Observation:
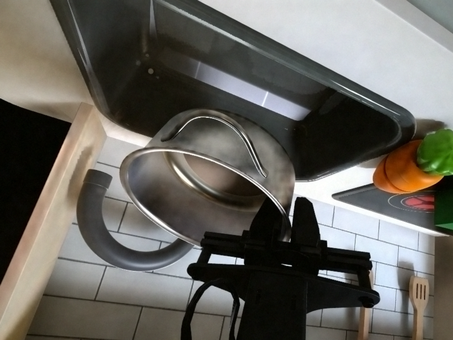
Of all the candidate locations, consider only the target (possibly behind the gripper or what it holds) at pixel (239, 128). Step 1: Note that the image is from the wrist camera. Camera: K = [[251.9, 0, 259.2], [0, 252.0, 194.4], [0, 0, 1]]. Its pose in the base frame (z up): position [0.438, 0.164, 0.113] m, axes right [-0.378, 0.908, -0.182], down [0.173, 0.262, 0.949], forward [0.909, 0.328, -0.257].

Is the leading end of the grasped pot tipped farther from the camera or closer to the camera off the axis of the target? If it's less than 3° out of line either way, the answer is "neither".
farther

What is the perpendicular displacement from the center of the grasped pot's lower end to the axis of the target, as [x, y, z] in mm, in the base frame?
[0.5, 0.9, 0.0]

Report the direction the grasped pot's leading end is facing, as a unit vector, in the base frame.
[0.30, 0.23, -0.93]

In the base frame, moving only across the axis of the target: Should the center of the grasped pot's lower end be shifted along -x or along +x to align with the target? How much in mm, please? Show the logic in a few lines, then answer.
Move right ≈ 0.8 mm, along [-0.20, 0.98, 0.00]
Move farther from the camera ≈ 0.7 mm, along [0.98, 0.20, 0.00]
x: 0.8 × -0.2 + 0.7 × 0.98 = 0.5 mm
Answer: +x, 0.5 mm

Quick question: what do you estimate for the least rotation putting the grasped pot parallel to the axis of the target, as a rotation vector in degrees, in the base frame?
[-14, 17, 0]

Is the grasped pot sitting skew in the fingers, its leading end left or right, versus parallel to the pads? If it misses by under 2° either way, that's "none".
right

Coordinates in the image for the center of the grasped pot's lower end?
[230, 163]

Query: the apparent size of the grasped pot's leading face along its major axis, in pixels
124 px

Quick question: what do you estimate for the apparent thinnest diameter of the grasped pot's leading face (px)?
80 px

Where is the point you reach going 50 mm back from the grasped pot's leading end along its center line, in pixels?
[206, 212]

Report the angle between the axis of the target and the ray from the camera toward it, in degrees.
62°

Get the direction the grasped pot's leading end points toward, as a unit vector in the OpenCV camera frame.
[0.27, -0.77, 0.58]

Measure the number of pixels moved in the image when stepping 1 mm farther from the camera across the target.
0.6

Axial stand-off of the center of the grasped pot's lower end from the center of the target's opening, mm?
33.4 mm

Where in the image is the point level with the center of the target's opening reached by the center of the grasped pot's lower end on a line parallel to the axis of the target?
[238, 127]

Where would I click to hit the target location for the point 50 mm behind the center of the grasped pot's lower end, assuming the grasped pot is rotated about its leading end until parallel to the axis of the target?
[216, 223]

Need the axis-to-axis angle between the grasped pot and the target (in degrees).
22°
